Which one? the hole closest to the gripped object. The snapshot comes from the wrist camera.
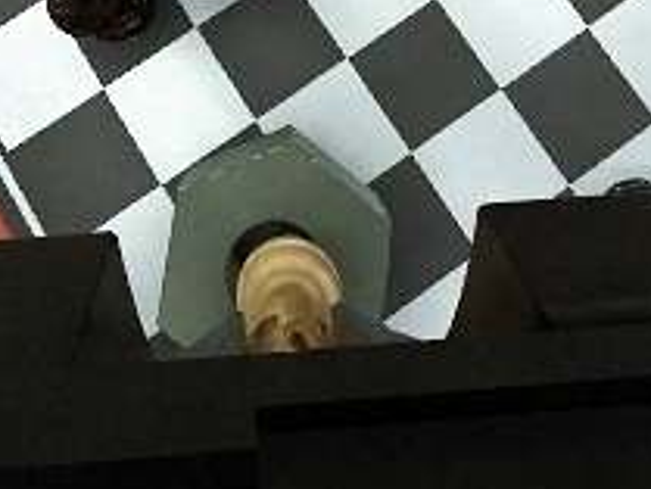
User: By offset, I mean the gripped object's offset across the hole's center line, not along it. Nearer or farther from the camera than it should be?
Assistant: nearer
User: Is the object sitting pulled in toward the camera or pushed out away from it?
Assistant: Pulled in toward the camera, 1.5 mm.
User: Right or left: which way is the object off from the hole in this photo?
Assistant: It's off to the right.
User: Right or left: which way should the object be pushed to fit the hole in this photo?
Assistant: It should be pushed to the left.
